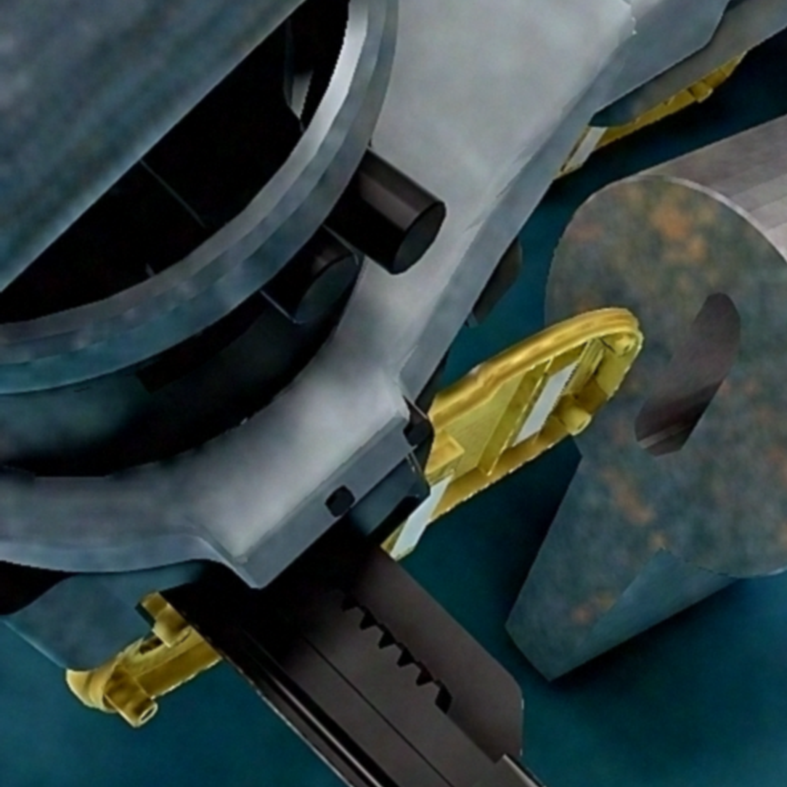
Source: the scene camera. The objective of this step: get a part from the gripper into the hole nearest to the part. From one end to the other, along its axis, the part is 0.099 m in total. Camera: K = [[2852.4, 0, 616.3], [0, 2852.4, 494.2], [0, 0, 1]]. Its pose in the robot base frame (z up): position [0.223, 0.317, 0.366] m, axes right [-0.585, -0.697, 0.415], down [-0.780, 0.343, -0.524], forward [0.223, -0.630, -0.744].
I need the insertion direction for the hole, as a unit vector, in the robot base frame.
[0.00, -1.00, 0.00]
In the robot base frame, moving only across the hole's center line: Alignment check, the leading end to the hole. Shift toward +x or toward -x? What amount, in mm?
5 mm -x
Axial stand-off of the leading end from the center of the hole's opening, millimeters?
15 mm
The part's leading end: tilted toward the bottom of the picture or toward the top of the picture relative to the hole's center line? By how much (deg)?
5° up
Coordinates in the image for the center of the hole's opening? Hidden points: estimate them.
(690, 381)
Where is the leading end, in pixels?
(619, 353)
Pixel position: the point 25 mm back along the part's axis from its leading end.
(503, 425)
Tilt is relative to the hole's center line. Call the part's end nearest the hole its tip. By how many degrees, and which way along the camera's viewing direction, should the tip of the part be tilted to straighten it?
3° toward the camera
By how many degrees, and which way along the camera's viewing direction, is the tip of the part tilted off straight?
3° away from the camera
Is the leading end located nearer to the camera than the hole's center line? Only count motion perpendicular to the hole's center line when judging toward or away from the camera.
yes
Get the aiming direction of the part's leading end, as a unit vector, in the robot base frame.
[0.11, -0.99, -0.01]
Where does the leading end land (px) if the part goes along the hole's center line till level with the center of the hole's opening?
(692, 321)
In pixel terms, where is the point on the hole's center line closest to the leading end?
(618, 415)
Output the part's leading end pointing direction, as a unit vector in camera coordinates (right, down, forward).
[0.63, -0.42, 0.66]
